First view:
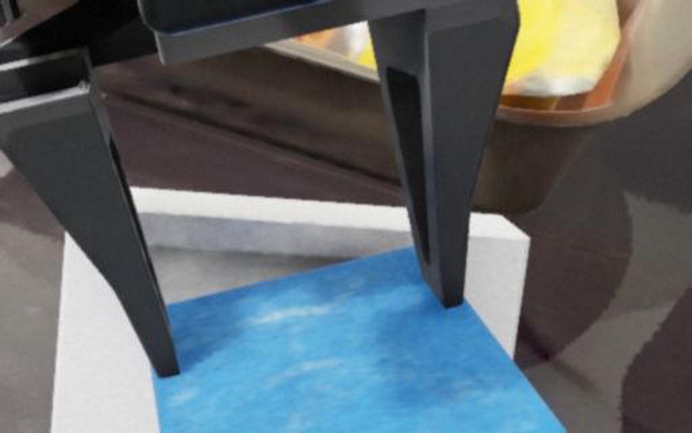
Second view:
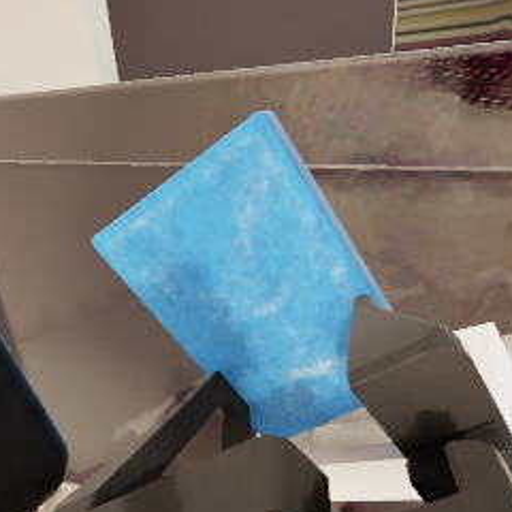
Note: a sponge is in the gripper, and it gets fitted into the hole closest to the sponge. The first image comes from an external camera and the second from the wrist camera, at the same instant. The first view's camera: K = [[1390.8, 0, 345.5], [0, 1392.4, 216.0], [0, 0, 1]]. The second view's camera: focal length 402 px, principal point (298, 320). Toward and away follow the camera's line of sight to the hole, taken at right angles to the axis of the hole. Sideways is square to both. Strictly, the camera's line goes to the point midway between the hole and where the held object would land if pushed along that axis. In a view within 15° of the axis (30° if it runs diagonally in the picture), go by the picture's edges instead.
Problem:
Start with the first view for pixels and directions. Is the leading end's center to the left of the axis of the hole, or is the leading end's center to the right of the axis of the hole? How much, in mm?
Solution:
left, 0.6 mm
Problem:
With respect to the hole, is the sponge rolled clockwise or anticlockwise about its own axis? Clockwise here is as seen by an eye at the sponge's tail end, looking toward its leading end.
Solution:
anticlockwise
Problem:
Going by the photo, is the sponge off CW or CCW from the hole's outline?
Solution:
It's off 18° CCW.
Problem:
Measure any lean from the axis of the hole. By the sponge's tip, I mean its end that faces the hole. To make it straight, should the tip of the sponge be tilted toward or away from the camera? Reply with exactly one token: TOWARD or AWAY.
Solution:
AWAY
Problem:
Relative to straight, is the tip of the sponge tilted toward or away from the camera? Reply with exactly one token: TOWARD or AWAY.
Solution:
TOWARD
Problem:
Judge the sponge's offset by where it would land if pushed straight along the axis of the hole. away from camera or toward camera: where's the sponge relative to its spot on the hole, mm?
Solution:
toward camera, 2.3 mm
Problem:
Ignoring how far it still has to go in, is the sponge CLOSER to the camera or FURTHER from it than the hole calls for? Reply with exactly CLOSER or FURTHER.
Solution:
CLOSER
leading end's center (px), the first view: (292, 311)
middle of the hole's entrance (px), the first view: (289, 300)
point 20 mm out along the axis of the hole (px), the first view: (300, 323)
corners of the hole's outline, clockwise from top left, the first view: (144, 243), (438, 263), (426, 355), (136, 339)
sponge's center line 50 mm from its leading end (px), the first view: (327, 394)
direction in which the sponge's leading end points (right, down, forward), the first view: [-0.19, -0.30, 0.93]
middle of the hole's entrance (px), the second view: (358, 420)
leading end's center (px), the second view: (343, 401)
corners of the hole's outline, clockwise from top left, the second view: (298, 409), (445, 383), (443, 436), (283, 452)
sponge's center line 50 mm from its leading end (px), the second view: (276, 311)
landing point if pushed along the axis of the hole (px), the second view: (360, 423)
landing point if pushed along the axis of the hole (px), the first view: (284, 294)
